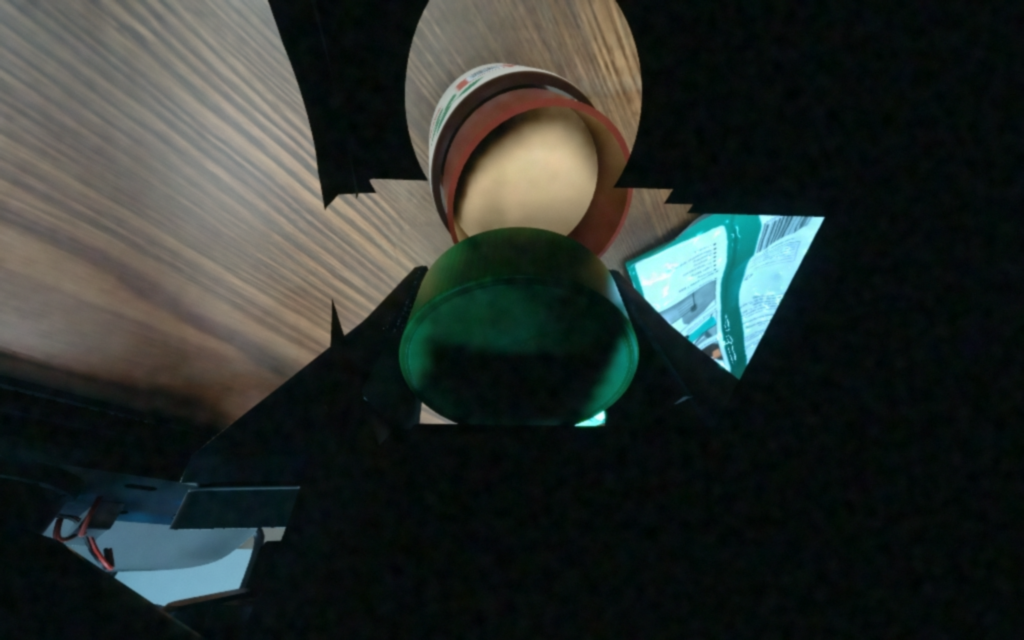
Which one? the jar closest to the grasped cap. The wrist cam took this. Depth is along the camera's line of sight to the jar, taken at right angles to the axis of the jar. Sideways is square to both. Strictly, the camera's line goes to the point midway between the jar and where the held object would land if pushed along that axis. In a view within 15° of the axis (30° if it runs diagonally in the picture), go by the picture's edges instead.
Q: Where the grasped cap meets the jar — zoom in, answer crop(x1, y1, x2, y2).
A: crop(270, 0, 800, 530)
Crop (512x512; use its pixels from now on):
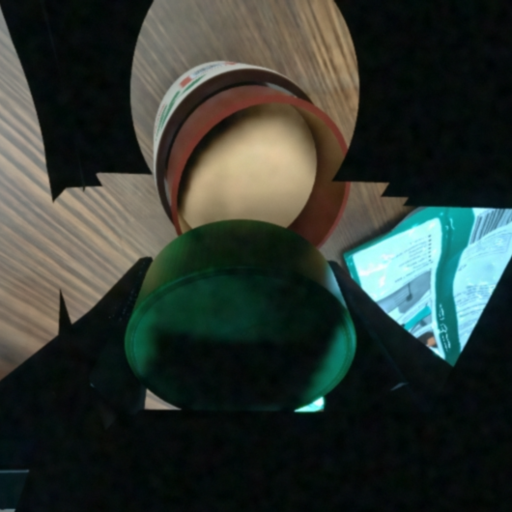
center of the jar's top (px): (264, 206)
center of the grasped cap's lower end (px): (239, 309)
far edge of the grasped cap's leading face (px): (269, 365)
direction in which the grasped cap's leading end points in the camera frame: [0.01, -0.65, 0.76]
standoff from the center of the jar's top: 12.6 mm
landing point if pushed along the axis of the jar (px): (231, 288)
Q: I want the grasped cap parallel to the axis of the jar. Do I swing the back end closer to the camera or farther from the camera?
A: farther
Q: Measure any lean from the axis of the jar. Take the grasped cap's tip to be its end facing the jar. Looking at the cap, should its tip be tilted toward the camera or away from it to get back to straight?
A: toward
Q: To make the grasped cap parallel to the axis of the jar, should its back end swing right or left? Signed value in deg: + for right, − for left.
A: 11
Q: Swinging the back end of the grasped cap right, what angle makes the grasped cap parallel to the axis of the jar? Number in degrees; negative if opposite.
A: 11
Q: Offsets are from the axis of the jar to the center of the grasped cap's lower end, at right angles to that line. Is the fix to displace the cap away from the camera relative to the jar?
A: No
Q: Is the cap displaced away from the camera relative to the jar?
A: Yes
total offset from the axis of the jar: 33.3 mm
